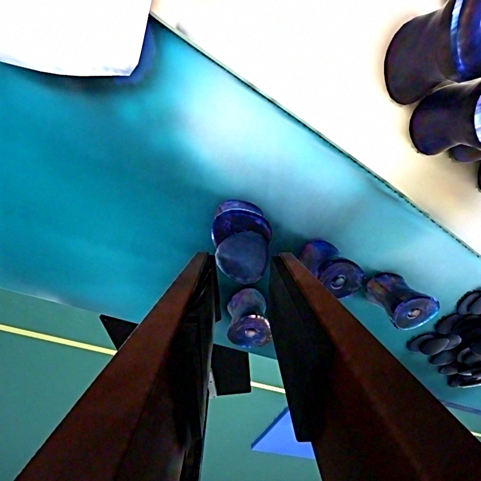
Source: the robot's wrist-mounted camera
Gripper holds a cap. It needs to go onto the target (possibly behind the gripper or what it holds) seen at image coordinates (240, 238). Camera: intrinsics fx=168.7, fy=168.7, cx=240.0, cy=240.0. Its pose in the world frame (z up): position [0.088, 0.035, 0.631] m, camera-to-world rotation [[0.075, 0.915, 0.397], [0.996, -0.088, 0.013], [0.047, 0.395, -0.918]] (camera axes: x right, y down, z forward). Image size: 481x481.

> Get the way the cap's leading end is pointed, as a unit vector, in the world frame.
[0.28, -0.01, -0.96]

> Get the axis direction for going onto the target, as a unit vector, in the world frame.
[0.00, 0.00, -1.00]

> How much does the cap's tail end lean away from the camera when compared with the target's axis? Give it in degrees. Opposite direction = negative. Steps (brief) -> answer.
If it were straight, the cap would be seen about 29° from end-on
It's seen about 13° from end-on
Its tail end leans 29 - 13 = 16° toward the camera, so its leading end points away from the camera
Answer: -16

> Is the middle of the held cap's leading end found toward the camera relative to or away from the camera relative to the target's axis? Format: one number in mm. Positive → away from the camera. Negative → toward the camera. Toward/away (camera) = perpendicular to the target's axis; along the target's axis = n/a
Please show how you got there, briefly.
Leading end at (243, 256), target at (240, 238)
Gap along the axis ≈ 3.3 mm
Pushed straight on, it lands at (242, 252)
Its miss has a component of 14.3 px away from the camera
Scale that way ≈ 2.32 px/mm
Offset = 14.3 / 2.32 = 6.2 mm
Answer: 6.2

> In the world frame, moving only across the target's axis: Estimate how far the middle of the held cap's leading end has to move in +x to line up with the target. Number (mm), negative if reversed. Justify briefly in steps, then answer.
Move right ≈ -0.1 mm, along [-0.04, 1.00, 0.00]
Move away from the camera ≈ -6.2 mm, along [1.00, 0.04, 0.00]
x: -0.1 × -0.04 + -6.2 × 1.0 = -6.2 mm
Answer: -6.2
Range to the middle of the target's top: 6.4 cm
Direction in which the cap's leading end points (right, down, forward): [-0.03, -0.12, 0.99]
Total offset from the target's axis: 6.2 mm
